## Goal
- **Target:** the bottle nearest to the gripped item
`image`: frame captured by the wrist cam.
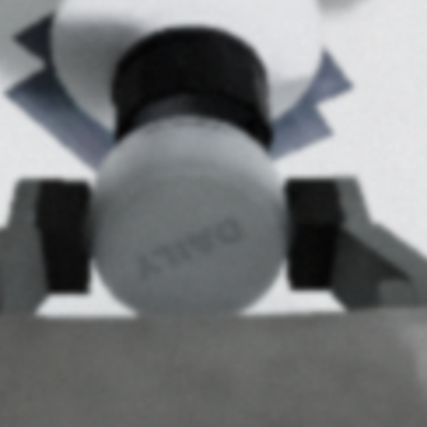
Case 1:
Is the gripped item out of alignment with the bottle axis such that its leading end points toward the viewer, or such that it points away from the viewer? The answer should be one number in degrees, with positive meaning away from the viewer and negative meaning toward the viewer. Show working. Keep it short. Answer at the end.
If it were straight, the gripped item would be seen about 52° from end-on
It's seen about 29° from end-on
Its tail end leans 52 - 29 = 23° toward the viewer, so its leading end points away from the viewer
So: 23
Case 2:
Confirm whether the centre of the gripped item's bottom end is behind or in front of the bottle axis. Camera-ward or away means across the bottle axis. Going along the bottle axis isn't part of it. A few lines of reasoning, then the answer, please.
Leading end at [187, 204], bottle at [193, 146]
Gap along the axis ≈ 12.4 mm
Pushed straight on, it lands at [185, 160]
Its miss has a component of 13.8 px away from the viewer
Scale that way ≈ 3.08 px/mm
Offset = 13.8 / 3.08 = 4.5 mm
So: Behind
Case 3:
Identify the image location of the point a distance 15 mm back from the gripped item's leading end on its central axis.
[188, 241]
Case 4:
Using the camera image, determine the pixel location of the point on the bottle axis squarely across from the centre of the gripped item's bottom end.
[195, 190]
